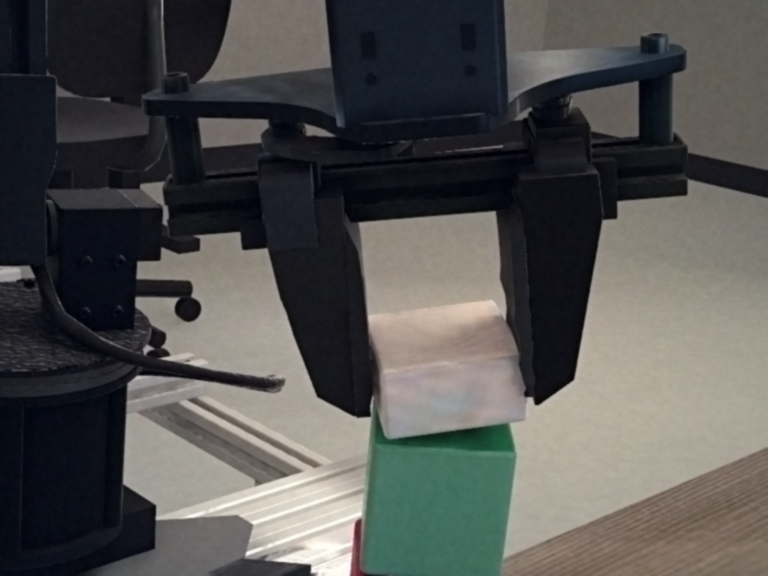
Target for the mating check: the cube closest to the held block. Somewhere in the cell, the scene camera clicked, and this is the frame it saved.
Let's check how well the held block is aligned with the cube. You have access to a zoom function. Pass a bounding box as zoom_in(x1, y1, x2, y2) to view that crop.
zoom_in(330, 260, 580, 510)
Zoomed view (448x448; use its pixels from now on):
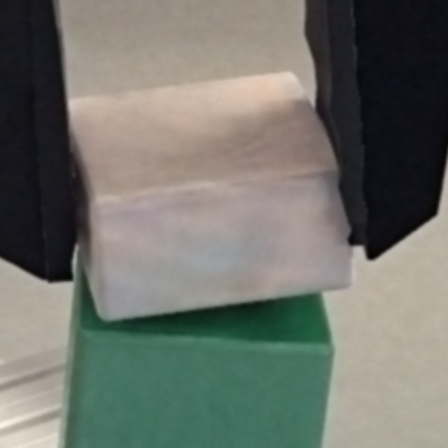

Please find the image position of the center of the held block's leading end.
[204, 248]

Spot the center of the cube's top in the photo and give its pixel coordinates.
[201, 287]

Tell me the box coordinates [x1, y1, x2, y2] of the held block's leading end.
[64, 178, 357, 327]

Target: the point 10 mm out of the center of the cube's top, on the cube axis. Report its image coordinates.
[209, 208]

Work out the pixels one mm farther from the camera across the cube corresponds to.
3.2

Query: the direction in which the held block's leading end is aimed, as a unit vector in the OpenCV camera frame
[0.08, 0.92, 0.38]

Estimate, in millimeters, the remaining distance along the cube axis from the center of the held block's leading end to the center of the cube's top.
4.9 mm

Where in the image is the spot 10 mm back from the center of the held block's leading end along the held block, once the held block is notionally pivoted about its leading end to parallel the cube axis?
[211, 168]

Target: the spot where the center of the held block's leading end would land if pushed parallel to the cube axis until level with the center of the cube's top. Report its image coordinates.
[200, 287]

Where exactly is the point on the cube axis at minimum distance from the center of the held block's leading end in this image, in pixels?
[205, 249]

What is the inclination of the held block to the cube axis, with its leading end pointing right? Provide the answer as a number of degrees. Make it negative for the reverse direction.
8.3

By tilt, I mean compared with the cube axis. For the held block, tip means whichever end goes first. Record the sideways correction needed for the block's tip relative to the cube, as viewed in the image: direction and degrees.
Left, 8.3°

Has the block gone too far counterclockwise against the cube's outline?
Yes

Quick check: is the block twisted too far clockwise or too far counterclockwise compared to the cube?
counterclockwise

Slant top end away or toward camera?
away
